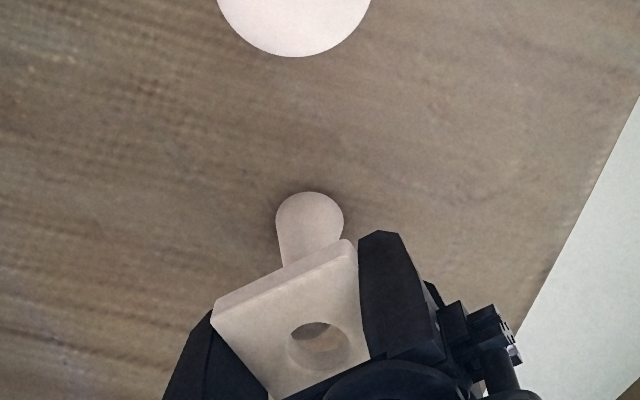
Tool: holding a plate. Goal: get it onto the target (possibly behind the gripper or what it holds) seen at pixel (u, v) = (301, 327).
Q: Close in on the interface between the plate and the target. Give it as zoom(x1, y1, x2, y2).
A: zoom(100, 60, 440, 400)
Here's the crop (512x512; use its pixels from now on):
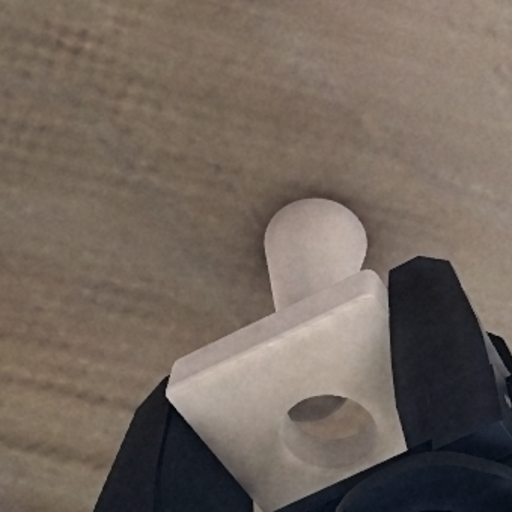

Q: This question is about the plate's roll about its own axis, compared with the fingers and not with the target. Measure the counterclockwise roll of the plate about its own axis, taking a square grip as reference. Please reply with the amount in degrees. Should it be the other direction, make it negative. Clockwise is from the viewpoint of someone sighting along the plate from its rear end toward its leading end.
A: -1

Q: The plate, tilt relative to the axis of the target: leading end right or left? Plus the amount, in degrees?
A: right, 1°

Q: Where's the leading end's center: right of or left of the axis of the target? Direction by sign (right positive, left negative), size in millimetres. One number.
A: 6

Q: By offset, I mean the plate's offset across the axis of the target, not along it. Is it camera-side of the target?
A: Yes.

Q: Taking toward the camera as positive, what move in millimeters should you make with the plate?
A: -2 mm

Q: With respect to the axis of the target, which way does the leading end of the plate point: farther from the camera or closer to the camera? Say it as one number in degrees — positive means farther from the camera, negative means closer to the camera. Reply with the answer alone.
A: 0
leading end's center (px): [333, 399]
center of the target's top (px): [303, 402]
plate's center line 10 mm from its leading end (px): [331, 434]
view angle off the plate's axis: 38°
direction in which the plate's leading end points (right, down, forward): [0.04, -0.47, 0.88]

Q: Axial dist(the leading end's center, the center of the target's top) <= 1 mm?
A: yes
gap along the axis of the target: 1 mm
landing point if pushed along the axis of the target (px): [333, 396]
